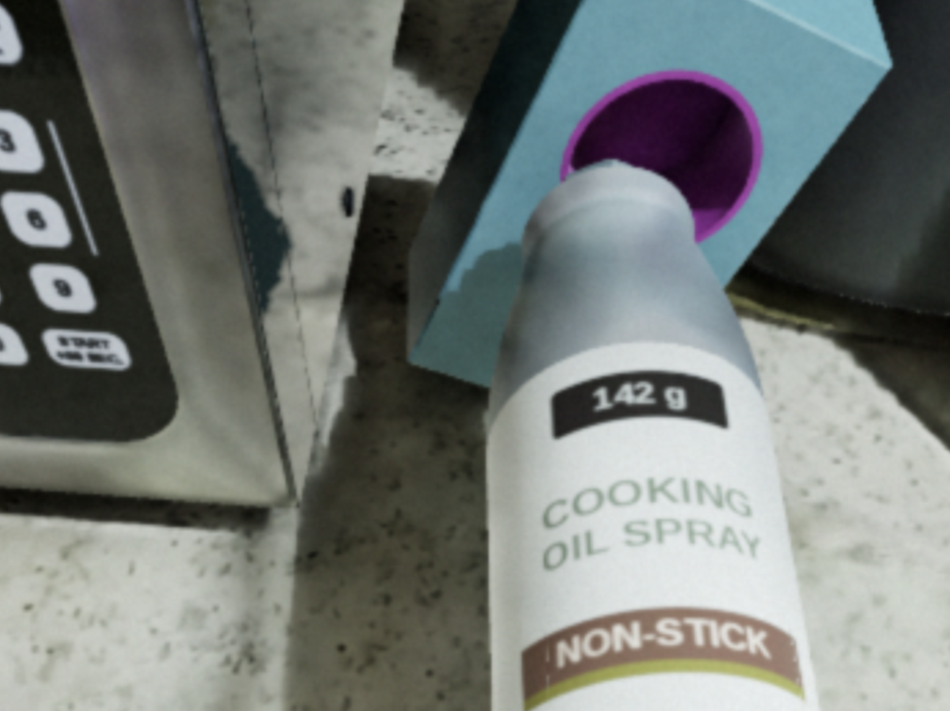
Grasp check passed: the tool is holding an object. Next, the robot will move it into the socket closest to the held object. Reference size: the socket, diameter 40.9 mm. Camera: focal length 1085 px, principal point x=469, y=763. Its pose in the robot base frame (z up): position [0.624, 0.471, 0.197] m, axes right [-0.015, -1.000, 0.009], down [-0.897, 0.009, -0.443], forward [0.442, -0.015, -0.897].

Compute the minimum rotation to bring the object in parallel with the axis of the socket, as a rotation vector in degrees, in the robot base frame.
[0, 0, 0]

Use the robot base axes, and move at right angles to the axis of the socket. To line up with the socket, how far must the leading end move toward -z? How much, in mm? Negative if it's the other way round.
+2.4

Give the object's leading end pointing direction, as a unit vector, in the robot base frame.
[1.00, 0.00, 0.00]

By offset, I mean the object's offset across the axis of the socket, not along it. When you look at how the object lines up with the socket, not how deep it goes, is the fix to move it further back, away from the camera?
Yes

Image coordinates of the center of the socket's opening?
x=660, y=171

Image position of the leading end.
x=603, y=212

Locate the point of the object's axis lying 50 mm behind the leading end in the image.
x=620, y=385

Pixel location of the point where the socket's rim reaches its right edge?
x=753, y=149

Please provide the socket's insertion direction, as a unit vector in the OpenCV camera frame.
[-0.01, -0.90, 0.44]

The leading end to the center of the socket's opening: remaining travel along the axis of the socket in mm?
17.1 mm

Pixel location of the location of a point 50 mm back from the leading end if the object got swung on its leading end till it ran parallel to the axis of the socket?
x=621, y=385

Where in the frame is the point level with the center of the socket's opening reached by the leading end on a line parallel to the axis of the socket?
x=598, y=161

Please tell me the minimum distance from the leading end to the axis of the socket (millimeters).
14.3 mm
